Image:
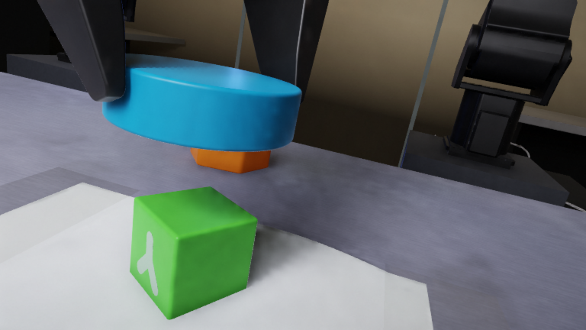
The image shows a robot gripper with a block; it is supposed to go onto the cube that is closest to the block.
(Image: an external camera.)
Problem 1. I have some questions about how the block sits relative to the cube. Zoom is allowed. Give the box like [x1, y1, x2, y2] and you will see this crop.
[50, 10, 370, 330]
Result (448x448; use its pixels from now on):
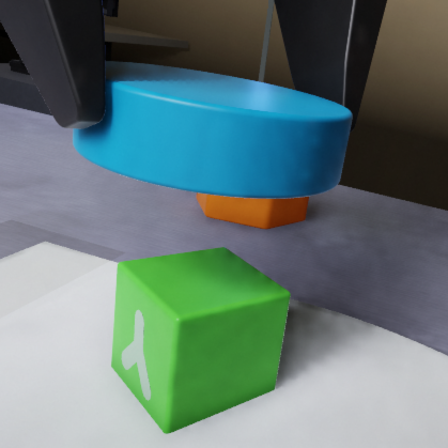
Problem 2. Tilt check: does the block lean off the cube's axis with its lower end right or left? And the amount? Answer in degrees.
Left, 0.7 deg
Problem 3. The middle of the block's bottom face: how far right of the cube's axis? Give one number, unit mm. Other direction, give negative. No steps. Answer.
-0.8
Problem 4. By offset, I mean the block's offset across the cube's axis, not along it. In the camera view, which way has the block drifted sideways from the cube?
To the left
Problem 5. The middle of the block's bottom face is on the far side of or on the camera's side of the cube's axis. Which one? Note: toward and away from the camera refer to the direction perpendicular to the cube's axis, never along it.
Far side
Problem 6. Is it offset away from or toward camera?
Away
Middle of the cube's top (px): (204, 276)
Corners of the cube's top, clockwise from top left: (114, 260), (225, 244), (294, 292), (176, 319)
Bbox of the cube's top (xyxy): [114, 244, 294, 319]
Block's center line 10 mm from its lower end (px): (220, 109)
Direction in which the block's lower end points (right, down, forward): [-0.19, 0.94, 0.30]
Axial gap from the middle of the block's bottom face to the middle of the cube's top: 25.2 mm
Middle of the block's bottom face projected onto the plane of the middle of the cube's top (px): (201, 271)
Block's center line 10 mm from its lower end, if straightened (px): (219, 109)
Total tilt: 0.7 deg
